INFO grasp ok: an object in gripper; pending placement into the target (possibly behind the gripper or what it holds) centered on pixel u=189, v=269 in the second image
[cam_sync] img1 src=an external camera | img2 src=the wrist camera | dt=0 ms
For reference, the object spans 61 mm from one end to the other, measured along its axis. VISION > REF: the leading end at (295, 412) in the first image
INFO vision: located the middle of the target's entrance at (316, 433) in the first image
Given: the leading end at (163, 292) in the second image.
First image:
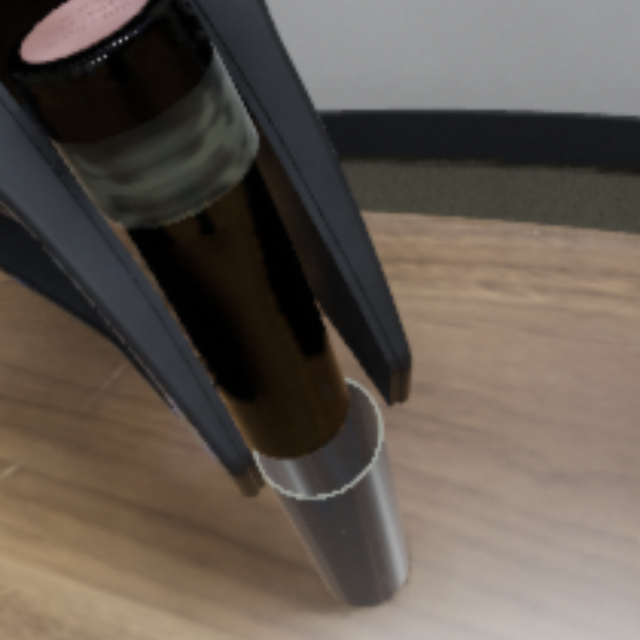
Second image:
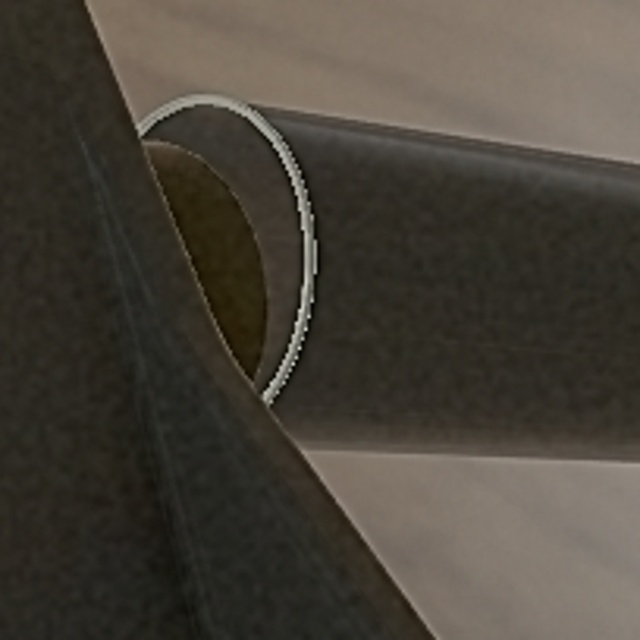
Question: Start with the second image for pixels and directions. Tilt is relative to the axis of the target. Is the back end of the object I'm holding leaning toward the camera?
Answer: Yes.
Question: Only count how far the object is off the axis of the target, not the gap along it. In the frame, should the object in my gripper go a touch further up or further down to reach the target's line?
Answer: up
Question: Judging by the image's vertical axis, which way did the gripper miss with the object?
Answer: Down
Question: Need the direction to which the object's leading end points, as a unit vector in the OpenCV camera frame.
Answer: [0.73, 0.00, 0.68]
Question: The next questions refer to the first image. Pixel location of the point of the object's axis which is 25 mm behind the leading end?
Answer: (234, 281)
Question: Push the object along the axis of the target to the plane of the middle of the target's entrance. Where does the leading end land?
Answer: (300, 424)
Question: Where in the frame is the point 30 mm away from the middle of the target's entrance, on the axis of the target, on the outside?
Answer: (261, 309)
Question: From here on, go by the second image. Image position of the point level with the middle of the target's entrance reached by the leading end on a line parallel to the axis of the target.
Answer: (217, 297)
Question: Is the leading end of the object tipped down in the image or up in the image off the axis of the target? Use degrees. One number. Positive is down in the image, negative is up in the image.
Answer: -9
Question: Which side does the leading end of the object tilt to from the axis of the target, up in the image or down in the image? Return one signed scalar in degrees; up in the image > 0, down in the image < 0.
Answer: 9
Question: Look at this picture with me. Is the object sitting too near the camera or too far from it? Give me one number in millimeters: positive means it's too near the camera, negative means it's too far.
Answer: +2.5 mm
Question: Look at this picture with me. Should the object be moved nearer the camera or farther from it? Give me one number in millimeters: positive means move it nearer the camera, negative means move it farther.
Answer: -2.5 mm
